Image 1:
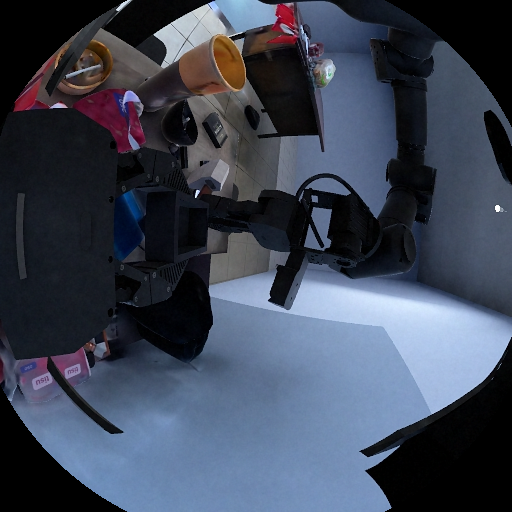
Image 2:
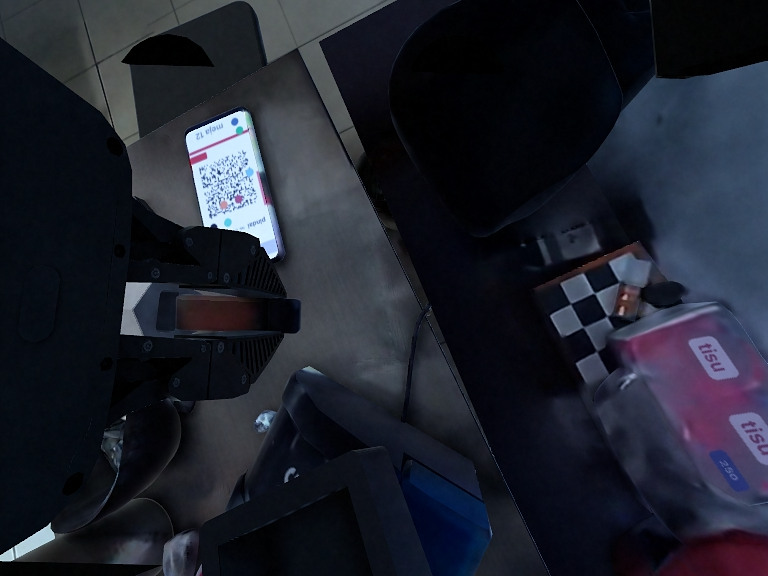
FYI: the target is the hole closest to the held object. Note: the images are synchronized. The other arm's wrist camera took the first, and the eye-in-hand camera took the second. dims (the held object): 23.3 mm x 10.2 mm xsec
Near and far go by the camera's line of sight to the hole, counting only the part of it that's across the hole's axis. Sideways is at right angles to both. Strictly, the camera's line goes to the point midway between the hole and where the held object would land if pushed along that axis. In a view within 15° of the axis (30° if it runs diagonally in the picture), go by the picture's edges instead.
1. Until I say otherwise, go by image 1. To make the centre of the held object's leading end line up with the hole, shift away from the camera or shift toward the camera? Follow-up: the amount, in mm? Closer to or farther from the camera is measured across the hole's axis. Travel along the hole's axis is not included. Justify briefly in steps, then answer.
Image 1: leading end at (209, 187), hole at (210, 184)
Image 2: leading end at (178, 311), hole at (168, 311)
Let g be the gap along the axis, d the offset away from image 1's camera, and s the offset to the right in image 1
s ≈ -0.2 mm
In image 1 it looks 6.3 mm out along the axis: 0.82 g + 0.58 d = 6.3
In image 2 it looks 0.0 mm across the axis (down is positive): -0.71 d - 0.7 s = 0.0
Solving: g = 7.5 mm, d = 0.2 mm
Answer: toward, 0.2 mm

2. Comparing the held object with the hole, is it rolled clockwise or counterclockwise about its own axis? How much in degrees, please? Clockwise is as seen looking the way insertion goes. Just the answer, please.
counterclockwise, 7°

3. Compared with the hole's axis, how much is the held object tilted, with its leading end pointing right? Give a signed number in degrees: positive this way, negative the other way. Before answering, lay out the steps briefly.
Leading end at (209, 187)
10 mm back along its center line: (206, 191)
If it were straight, that would be at (207, 191)
The difference has a component of 0.4 px left
At about 0.52 px/mm, that's 0.4 / 0.52 = 0.8 mm
Its rear end leans asin(0.8 / 10) = 5° that way, so its leading end points right
Answer: 5

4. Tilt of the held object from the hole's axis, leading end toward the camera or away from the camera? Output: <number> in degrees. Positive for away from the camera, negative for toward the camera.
-5

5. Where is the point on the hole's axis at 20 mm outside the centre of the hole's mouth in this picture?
(206, 192)

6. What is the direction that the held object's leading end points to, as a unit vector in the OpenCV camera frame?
[0.35, -0.89, 0.28]

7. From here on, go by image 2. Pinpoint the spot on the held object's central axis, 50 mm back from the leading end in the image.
(252, 314)

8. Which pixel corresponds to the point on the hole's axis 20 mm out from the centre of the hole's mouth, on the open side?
(194, 312)

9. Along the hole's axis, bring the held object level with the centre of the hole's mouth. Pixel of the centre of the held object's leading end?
(168, 311)

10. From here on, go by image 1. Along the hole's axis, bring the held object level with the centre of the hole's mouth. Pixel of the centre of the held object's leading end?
(210, 184)
